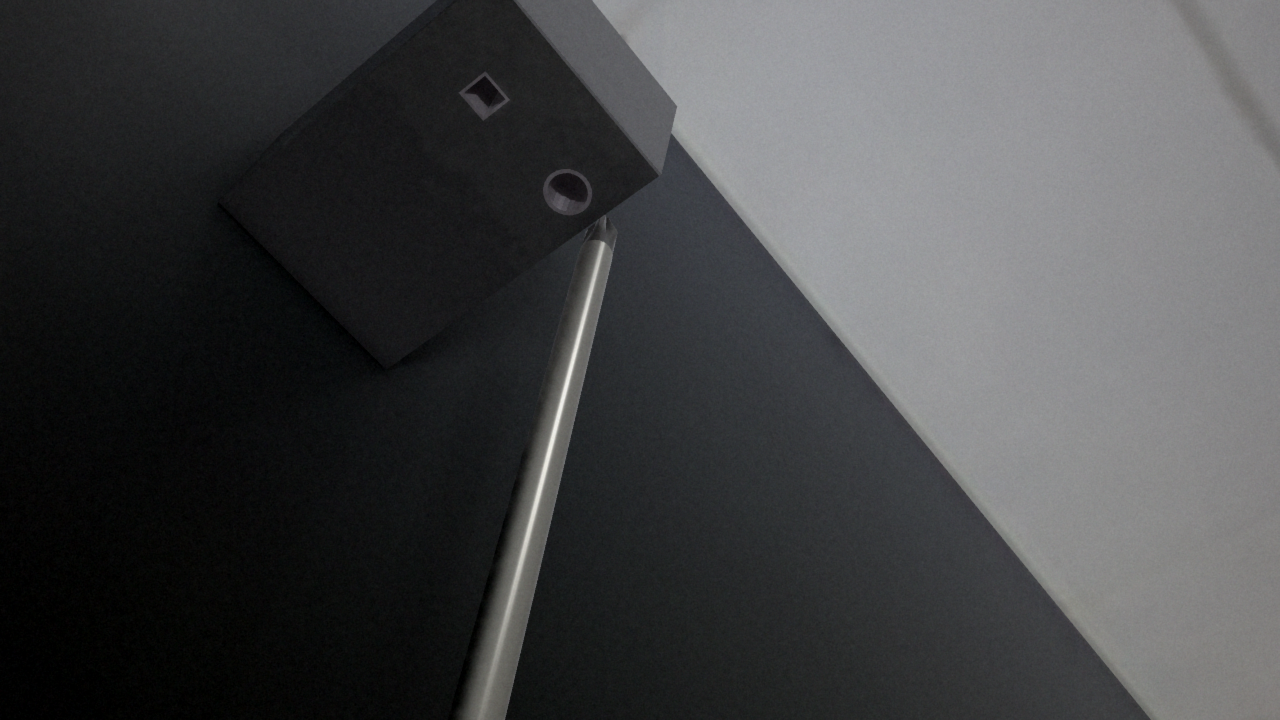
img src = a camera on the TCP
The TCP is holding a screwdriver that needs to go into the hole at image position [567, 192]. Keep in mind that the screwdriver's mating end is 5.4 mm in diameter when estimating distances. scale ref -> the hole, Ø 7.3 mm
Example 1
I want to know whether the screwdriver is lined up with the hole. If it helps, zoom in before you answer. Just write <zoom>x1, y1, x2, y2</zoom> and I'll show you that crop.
<zoom>530, 170, 750, 390</zoom>
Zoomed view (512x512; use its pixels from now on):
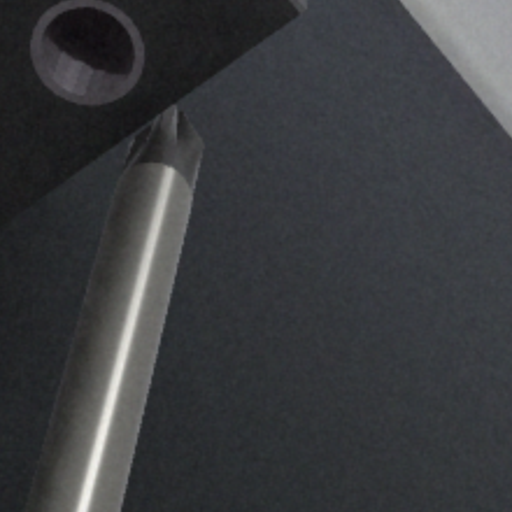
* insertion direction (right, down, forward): [0.11, -0.52, 0.85]
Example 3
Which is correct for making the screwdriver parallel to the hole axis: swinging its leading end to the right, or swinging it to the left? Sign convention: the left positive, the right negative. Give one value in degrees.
-1
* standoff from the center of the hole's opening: 10.7 mm
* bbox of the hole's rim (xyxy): [40, 7, 134, 96]
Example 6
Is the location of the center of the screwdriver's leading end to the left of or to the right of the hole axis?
right
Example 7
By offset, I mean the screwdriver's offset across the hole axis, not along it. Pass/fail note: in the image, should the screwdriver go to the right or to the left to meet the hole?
To the left
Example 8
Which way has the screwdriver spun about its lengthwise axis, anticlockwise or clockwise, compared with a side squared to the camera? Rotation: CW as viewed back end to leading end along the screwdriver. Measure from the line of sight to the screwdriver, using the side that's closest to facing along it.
clockwise
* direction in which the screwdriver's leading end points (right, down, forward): [0.09, -0.54, 0.84]
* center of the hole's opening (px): [87, 51]
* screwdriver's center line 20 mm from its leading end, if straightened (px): [136, 239]
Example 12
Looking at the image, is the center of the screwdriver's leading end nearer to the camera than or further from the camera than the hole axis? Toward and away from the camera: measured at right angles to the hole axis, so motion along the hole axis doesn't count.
nearer
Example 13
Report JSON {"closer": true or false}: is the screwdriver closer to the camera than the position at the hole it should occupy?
{"closer": true}
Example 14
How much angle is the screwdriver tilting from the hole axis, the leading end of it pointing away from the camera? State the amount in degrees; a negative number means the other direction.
-1
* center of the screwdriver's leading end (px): [174, 113]
